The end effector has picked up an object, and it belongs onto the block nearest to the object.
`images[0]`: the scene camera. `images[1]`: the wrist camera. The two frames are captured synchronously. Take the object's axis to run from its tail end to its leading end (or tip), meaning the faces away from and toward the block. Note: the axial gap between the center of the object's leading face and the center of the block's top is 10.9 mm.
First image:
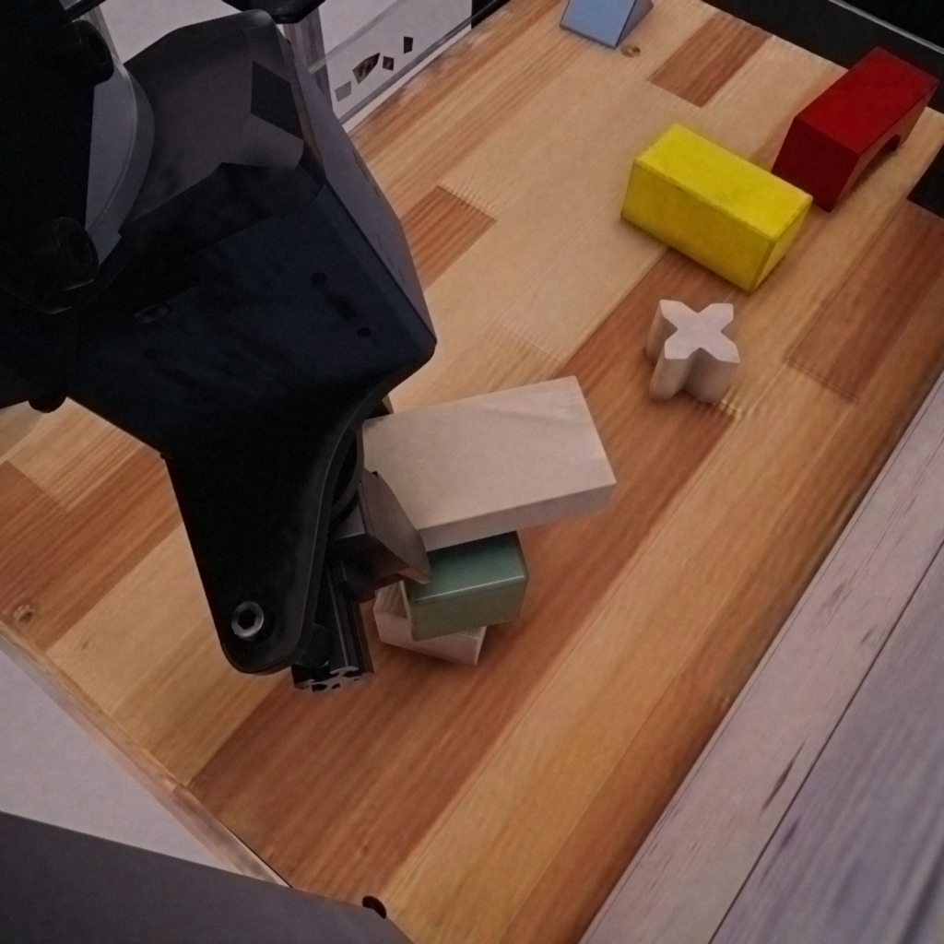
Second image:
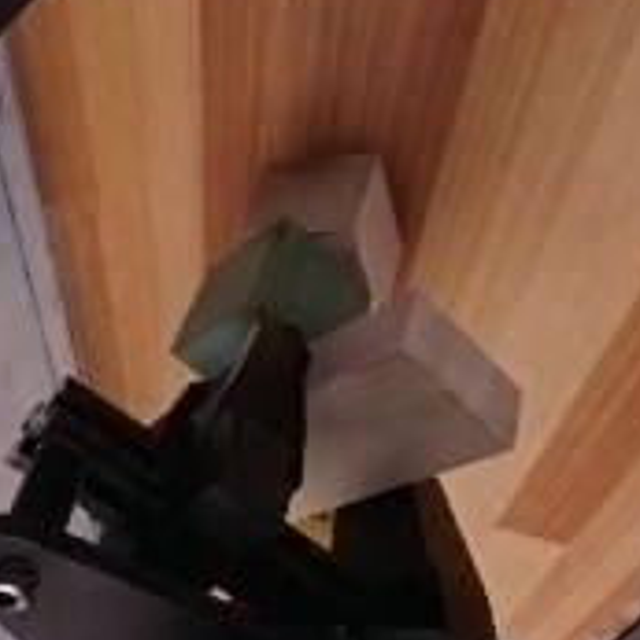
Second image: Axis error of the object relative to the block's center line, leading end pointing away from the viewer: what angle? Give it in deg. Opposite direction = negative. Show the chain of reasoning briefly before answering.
If it were straight, the object would be seen about 55° from end-on
It's seen about 55° from end-on
Its tail end leans 55 - 55 = 0°
Final answer: 0

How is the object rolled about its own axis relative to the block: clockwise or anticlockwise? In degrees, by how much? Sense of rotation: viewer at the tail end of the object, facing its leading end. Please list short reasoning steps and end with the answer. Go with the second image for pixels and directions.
Across its leading end, its midline runs from (248, 375) to (351, 455)
Matched to the block, that would run from (249, 375) to (350, 455)
So it's rolled about 1° anticlockwise
Final answer: Anticlockwise, 1 deg

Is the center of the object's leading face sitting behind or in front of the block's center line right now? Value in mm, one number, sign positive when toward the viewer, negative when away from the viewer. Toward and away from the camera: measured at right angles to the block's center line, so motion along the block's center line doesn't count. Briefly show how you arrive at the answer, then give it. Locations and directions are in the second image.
The second image: leading end at (302, 416), block at (256, 370)
The first image: leading end at (406, 496), block at (457, 538)
Let g be the gap along the axis, d the offset away from the second image's camera, and s the offset to the right in the second image
s ≈ 12.5 mm
In the second image it looks 5.7 mm out along the axis: 0.8 g + 0.6 d - 0.03 s = 5.7
In the first image it looks -12.0 mm across the axis (right is positive): 0.71 d - 0.71 s = -12.0
Solving: g = 10.9 mm, d = -4.4 mm
Final answer: 4.4

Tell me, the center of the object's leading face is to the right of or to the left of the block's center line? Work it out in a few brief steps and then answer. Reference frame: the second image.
Leading end at (302, 416), block at (256, 370)
Gap along the axis ≈ 10.9 mm
Pushed straight on, it lands at (315, 377)
Its miss has a component of 58.0 px to the right
Scale that way ≈ 4.65 px/mm
Offset = 58.0 / 4.65 = 12.5 mm
Final answer: Right

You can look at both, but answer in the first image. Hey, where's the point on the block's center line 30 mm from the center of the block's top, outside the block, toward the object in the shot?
(458, 481)

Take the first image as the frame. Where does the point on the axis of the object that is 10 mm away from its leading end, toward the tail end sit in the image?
(405, 477)

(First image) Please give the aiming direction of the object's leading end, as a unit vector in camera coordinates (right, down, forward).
[-0.03, 0.46, 0.89]

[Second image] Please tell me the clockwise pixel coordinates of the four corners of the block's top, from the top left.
(164, 353), (250, 301), (350, 386), (261, 426)

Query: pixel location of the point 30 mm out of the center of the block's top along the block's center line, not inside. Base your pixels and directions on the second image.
(212, 484)

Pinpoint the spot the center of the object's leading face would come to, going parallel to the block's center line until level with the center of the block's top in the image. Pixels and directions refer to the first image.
(408, 516)

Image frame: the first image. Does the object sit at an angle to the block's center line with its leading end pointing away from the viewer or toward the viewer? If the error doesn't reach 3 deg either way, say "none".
none
